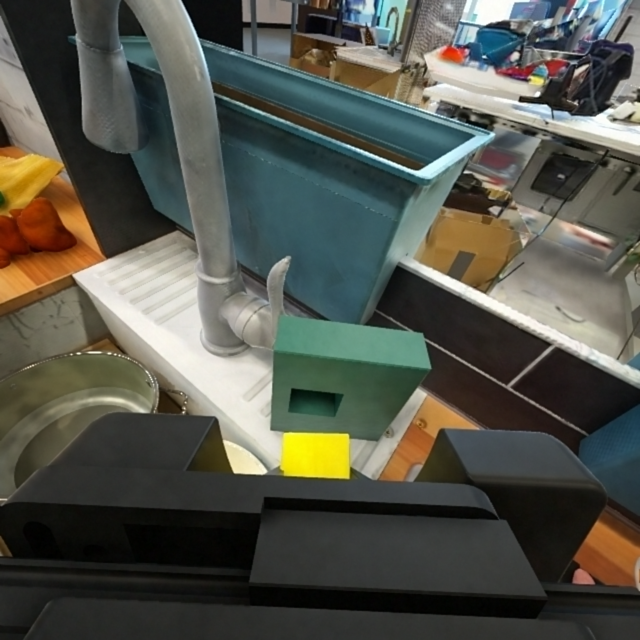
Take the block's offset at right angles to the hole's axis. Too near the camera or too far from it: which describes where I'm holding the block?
Too near the camera.

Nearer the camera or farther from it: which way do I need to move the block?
Farther from it.

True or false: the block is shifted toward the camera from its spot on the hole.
True

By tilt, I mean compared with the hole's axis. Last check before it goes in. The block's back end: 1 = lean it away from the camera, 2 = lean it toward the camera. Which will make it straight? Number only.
2

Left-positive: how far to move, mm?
3.6 mm

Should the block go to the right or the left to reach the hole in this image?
The left
